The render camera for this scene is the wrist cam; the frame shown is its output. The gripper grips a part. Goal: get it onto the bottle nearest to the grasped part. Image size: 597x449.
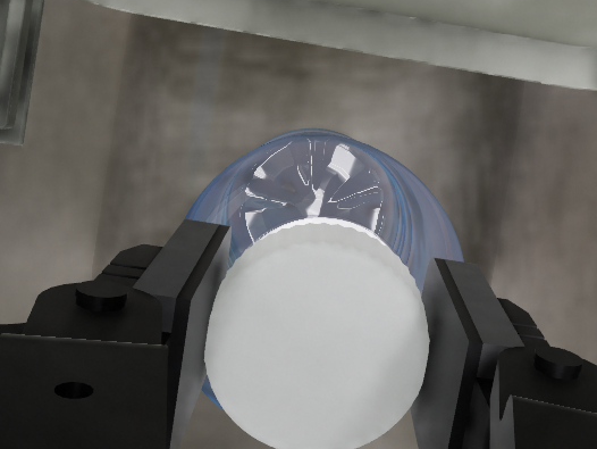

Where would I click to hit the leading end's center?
[319, 325]
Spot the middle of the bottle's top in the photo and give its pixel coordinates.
[319, 312]
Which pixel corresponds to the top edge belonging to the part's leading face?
[318, 221]
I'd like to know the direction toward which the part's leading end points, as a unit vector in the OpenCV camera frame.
[-0.05, -0.18, 0.98]
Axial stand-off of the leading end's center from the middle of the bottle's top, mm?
Can't tell exactly from nearly end-on: probably 0 to 11 mm. A side view would settle it.
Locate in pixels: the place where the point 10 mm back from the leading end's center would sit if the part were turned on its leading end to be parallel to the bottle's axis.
[320, 342]
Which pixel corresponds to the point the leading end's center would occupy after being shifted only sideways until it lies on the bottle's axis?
[320, 324]
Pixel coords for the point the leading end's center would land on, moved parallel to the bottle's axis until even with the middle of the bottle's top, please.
[318, 312]
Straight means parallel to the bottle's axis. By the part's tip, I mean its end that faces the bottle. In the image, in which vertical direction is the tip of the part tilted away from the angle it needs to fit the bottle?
Up
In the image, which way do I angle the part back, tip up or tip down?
Tip down
